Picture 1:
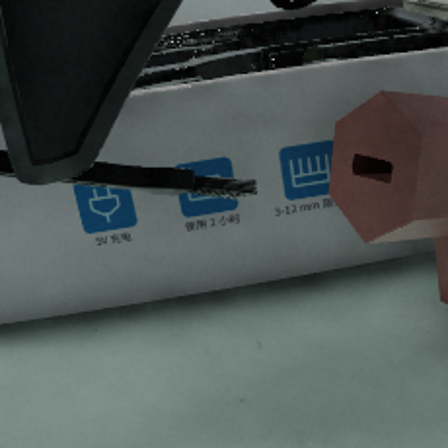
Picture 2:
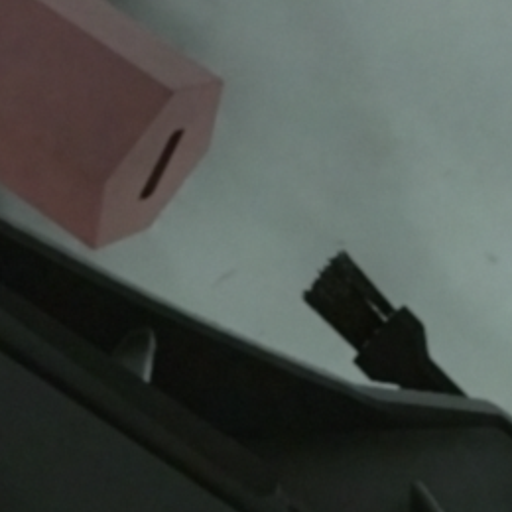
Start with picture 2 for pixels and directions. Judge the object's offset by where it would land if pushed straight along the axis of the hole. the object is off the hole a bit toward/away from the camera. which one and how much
away, 4.4 mm

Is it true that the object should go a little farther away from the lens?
No

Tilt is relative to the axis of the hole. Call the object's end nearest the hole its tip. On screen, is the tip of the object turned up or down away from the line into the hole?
up
